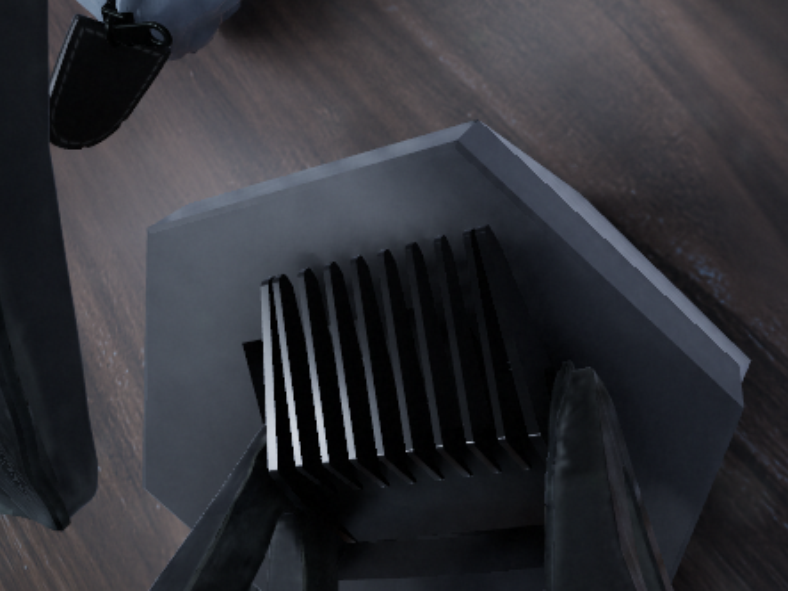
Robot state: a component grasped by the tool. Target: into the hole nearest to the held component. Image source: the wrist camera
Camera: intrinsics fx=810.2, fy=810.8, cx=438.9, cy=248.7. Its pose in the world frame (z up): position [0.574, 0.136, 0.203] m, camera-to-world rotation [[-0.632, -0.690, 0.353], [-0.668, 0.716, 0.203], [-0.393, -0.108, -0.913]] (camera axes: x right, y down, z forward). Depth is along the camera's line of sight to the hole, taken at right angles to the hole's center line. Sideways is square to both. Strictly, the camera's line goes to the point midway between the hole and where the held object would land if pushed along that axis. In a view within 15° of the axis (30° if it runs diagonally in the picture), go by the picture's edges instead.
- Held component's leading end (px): x=428, y=387
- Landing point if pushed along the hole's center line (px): x=437, y=371

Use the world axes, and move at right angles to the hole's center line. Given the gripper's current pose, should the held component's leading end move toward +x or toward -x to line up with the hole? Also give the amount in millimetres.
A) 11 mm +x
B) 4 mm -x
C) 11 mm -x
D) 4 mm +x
B
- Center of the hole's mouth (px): x=396, y=455

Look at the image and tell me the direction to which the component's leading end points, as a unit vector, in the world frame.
[0.40, -0.26, -0.88]
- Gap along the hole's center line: 5 mm
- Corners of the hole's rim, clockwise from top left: x=221, y=347, x=480, y=294, x=575, y=566, x=329, y=583

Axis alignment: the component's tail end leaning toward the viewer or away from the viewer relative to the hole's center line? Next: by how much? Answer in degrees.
0°

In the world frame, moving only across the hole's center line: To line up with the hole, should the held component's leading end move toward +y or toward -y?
+y
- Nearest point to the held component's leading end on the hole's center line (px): x=386, y=473
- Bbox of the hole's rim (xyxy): [221, 294, 575, 583]

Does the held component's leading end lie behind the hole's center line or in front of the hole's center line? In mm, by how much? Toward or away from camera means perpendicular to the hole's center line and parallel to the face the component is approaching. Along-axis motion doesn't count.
In front, 21 mm

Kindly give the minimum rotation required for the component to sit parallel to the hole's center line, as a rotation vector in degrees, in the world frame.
[0, 0, 0]
